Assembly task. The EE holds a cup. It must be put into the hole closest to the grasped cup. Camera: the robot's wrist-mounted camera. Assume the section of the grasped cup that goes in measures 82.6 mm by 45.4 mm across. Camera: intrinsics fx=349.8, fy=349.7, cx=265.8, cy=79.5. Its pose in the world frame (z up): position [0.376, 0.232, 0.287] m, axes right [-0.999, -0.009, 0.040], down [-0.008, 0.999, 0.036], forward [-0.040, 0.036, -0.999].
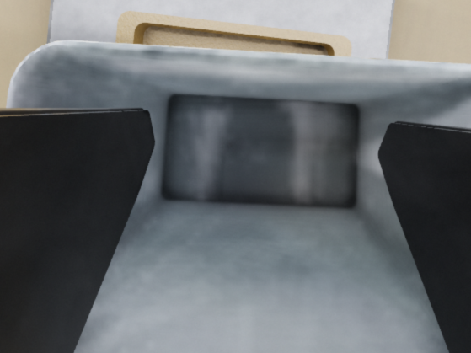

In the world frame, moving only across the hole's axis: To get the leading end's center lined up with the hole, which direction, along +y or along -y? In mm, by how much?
-y, 26 mm
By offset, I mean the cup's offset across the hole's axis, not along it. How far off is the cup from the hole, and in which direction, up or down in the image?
26 mm down
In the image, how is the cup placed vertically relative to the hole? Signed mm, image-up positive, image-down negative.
-26 mm
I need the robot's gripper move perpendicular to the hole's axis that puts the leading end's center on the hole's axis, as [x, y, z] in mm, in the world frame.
[13.5, -25.7, 0.0]
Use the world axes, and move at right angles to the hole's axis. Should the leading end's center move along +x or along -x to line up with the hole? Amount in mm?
+x, 14 mm
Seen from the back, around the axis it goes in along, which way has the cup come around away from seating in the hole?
Counterclockwise
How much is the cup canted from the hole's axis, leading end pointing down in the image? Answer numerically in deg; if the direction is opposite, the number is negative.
6
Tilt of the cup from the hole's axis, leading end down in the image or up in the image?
down
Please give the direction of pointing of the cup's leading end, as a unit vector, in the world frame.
[0.00, 0.11, -0.99]
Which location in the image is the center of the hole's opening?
(230, 89)
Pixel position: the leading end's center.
(261, 150)
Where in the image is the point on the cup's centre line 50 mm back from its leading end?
(265, 172)
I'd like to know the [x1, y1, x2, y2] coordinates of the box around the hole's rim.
[124, 21, 335, 155]
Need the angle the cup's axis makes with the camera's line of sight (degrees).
7 deg
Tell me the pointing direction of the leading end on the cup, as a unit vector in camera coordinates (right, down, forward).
[-0.04, 0.07, 1.00]
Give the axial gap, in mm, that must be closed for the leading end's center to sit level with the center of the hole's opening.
Can't tell exactly from nearly end-on: about 0 to 5 mm. A side view would help.
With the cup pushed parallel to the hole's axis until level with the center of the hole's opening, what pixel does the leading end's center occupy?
(261, 149)
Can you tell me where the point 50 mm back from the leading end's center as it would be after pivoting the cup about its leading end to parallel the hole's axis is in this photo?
(266, 192)
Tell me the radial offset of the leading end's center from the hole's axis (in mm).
29 mm
